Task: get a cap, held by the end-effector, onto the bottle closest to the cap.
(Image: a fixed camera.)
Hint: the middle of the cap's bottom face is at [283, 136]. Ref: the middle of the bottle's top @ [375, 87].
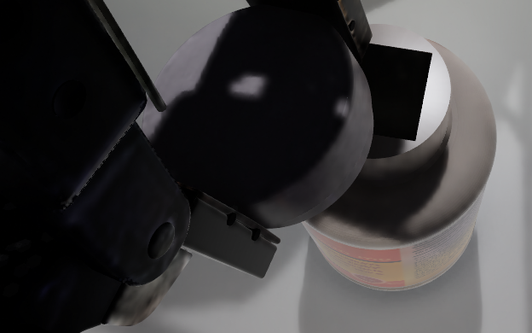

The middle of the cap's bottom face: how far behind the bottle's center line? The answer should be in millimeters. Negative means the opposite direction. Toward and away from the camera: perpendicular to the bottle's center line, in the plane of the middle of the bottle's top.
-8
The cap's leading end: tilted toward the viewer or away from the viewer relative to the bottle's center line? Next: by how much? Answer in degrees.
toward, 7°
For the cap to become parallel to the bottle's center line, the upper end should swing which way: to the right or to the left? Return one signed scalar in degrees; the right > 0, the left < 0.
12
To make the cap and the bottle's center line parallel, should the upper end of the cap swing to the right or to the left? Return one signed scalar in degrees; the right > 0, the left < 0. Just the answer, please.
12
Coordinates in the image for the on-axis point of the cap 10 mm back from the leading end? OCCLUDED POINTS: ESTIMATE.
[260, 113]
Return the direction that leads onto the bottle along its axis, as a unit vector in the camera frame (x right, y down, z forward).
[0.01, 0.43, 0.90]
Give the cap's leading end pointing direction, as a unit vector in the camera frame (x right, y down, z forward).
[0.24, 0.46, 0.85]
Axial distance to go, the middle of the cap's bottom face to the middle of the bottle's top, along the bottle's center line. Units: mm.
7 mm
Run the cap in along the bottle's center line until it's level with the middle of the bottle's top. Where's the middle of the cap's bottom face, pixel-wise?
[290, 149]
